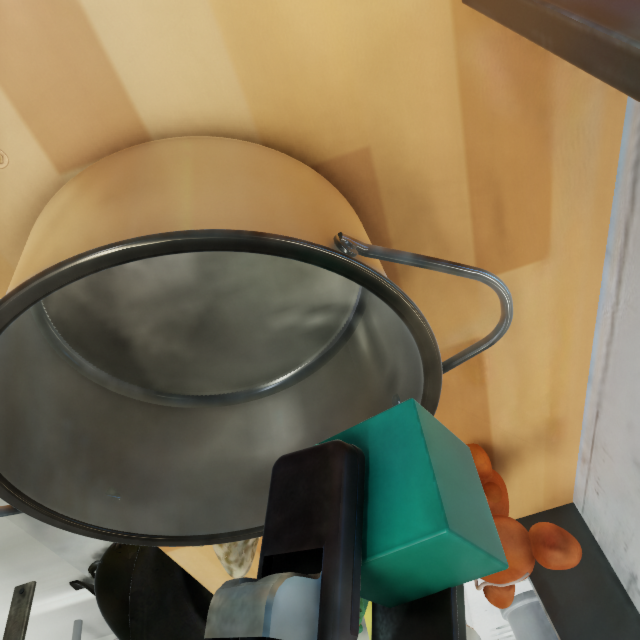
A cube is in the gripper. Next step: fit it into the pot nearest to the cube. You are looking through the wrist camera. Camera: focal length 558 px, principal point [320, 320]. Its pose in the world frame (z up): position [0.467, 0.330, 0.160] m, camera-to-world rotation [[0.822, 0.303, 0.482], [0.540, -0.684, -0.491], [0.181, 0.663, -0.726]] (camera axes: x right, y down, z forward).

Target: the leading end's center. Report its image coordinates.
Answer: [387, 448]
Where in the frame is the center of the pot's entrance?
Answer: [217, 432]
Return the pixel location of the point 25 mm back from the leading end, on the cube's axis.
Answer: [410, 555]
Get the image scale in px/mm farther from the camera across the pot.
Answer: 2.3
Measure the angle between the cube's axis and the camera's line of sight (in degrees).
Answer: 61 deg
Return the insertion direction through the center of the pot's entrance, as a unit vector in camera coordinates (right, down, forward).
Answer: [-0.18, -0.66, 0.73]
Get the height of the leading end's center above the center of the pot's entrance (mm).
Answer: 23.8 mm
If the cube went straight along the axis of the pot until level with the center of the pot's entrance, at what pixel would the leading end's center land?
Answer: [363, 374]
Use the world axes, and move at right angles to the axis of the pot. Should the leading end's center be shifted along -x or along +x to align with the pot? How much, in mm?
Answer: -x, 25.5 mm
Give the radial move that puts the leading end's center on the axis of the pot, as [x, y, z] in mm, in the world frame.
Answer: [-25.5, -35.3, 0.0]
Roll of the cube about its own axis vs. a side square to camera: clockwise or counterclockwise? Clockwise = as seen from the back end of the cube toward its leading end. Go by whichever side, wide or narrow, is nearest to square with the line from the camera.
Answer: counterclockwise
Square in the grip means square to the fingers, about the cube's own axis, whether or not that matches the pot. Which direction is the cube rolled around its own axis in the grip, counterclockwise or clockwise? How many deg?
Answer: clockwise, 7 deg
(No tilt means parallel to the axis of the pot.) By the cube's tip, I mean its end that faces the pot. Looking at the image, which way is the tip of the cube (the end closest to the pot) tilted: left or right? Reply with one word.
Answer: right
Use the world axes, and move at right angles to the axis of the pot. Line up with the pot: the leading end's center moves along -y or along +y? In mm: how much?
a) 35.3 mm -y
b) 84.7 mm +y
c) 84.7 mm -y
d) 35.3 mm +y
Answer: a
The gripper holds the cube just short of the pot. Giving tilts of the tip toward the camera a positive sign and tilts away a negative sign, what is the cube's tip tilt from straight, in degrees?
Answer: +4°
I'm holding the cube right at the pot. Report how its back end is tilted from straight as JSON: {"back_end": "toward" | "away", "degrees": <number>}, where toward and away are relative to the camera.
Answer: {"back_end": "away", "degrees": 4}
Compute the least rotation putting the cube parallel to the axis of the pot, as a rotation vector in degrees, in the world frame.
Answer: [-6, 1, 0]
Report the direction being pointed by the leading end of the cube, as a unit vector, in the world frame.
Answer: [0.02, 0.10, -1.00]
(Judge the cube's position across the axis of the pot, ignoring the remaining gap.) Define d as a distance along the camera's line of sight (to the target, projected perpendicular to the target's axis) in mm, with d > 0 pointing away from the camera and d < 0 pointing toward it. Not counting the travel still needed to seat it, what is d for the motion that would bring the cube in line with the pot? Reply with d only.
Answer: 12.3
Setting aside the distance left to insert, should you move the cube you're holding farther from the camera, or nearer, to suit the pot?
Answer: Farther
